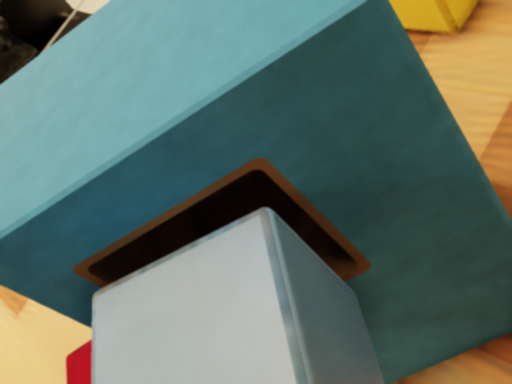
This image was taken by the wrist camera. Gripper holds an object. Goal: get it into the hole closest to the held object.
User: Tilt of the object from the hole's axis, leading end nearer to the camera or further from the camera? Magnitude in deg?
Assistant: nearer, 1°

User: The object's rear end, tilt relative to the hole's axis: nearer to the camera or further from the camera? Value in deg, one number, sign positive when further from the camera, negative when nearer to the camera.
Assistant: +1

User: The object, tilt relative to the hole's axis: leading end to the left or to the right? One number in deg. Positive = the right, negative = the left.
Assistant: 0

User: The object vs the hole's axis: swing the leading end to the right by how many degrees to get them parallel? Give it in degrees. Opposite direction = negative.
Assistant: 0

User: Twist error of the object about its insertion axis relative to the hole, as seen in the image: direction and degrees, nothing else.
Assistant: clockwise 3°

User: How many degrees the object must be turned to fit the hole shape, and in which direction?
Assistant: 3° counterclockwise

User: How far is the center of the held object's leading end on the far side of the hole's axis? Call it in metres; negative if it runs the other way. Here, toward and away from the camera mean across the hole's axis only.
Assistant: +0.0021

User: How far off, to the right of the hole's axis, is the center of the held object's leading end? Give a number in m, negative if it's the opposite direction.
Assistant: -0.0006

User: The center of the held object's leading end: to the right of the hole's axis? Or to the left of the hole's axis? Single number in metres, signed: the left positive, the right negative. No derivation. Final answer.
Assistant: +0.0006

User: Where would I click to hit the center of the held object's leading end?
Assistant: [231, 289]

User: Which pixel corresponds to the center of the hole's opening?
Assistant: [231, 268]

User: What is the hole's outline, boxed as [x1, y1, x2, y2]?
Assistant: [83, 166, 362, 341]

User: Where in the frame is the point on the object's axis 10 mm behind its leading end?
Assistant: [241, 354]

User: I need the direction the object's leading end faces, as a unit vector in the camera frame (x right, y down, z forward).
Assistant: [-0.16, -0.74, 0.65]

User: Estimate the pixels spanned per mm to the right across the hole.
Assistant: 7.0

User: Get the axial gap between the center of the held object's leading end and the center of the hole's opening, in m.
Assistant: 0.0022 m

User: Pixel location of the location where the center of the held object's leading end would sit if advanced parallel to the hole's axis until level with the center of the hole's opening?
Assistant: [229, 277]

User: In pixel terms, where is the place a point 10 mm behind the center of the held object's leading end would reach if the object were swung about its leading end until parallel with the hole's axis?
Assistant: [241, 353]

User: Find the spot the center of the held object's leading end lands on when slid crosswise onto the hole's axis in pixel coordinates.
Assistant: [233, 280]
